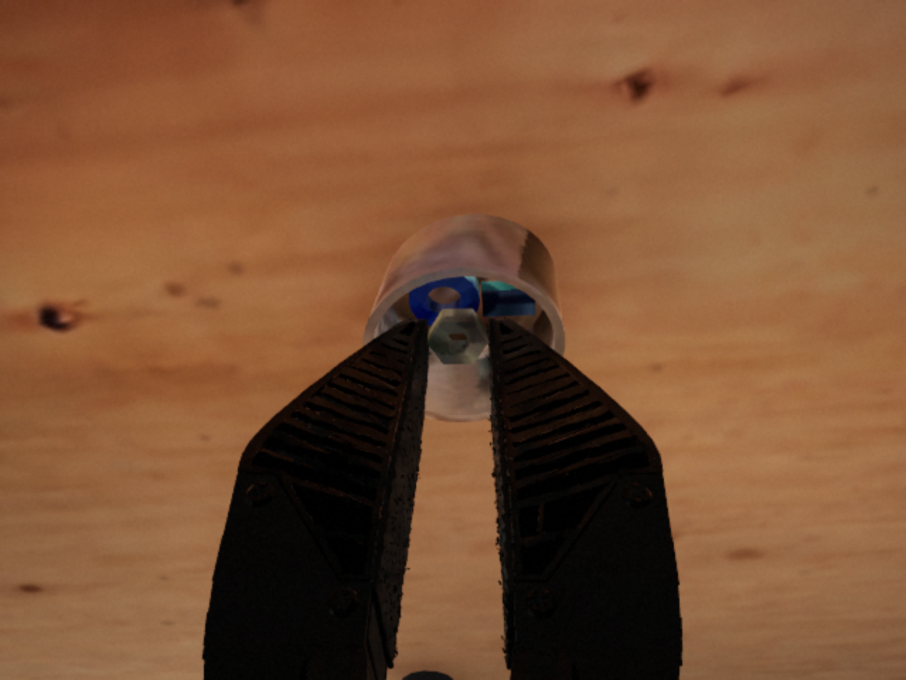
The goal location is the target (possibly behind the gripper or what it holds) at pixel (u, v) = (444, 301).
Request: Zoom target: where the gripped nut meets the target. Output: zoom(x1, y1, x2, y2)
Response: zoom(350, 240, 530, 420)
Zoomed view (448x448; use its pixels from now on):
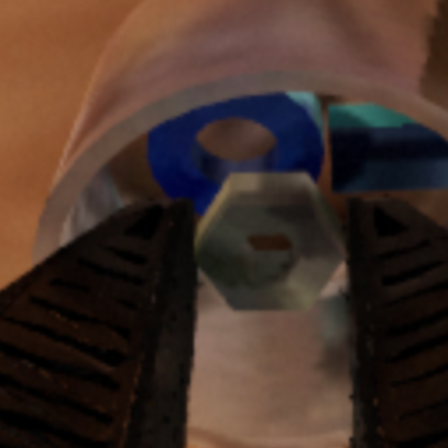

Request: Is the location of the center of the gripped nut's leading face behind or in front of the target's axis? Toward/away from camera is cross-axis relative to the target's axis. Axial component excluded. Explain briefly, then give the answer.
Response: Leading end at [270, 225], target at [235, 154]
Gap along the axis ≈ 7.0 mm
Pushed straight on, it lands at [271, 176]
Its miss has a component of 21.4 px away from the viewer
Scale that way ≈ 8.77 px/mm
Offset = 21.4 / 8.77 = 2.4 mm
=> behind

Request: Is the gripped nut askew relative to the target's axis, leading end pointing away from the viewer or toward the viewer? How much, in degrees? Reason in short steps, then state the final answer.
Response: If it were straight, the gripped nut would be seen about 40° from end-on
It's seen about 35° from end-on
Its rear end leans 40 - 35 = 5° toward the viewer, so its leading end points away from the viewer
=> away, 5 degrees

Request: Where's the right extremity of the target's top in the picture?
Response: [325, 156]

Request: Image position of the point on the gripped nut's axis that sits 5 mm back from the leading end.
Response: [268, 259]

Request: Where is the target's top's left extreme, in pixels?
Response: [146, 151]

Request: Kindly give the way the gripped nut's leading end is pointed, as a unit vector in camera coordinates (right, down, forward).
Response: [0.04, -0.58, 0.81]

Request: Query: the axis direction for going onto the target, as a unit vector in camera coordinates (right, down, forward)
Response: [0.01, -0.65, 0.76]

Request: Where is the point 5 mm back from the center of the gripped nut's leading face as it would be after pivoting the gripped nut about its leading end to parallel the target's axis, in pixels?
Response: [270, 263]

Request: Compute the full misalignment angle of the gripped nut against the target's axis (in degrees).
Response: 5 degrees
